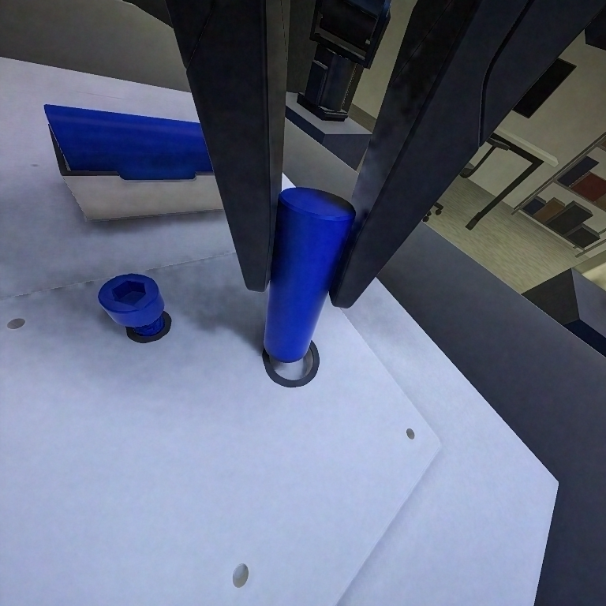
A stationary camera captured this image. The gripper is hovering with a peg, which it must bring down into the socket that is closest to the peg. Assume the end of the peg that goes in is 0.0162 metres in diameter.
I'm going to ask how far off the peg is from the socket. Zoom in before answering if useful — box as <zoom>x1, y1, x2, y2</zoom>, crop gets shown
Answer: <zoom>170, 120, 460, 410</zoom>
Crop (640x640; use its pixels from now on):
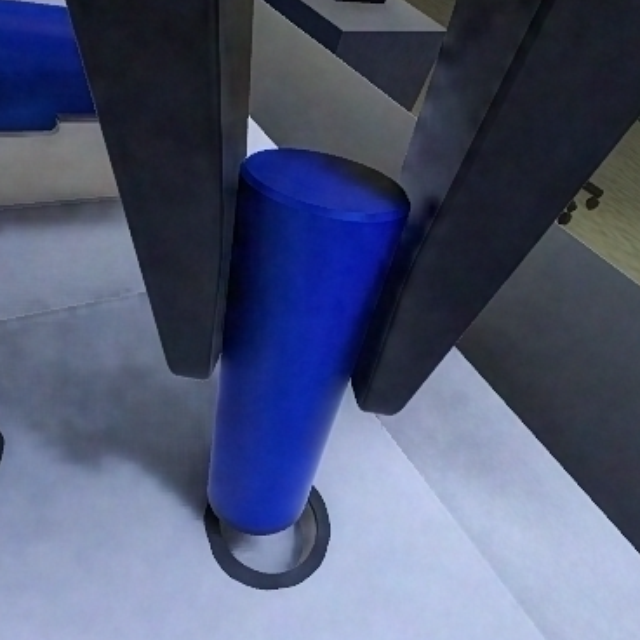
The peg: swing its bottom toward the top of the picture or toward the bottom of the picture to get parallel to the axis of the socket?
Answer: Up
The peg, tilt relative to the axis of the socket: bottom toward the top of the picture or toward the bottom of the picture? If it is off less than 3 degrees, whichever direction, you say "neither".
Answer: Down
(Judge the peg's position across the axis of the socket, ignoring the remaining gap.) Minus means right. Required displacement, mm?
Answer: -3 mm
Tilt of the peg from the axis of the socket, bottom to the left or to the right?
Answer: Right
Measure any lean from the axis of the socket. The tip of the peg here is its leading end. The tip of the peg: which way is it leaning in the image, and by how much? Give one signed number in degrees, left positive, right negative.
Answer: -6°
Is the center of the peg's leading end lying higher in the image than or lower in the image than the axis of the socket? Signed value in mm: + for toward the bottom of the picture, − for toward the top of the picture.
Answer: -3
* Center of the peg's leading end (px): (257, 493)
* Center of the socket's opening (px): (270, 521)
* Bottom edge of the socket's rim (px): (268, 573)
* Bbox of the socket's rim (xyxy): [219, 474, 317, 573]
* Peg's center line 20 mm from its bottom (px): (276, 407)
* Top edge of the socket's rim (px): (271, 474)
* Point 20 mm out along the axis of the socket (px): (307, 469)
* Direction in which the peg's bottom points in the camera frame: [-0.19, 0.71, 0.68]
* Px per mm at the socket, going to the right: 5.8
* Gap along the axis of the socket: 4 mm
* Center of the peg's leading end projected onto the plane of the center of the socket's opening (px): (251, 502)
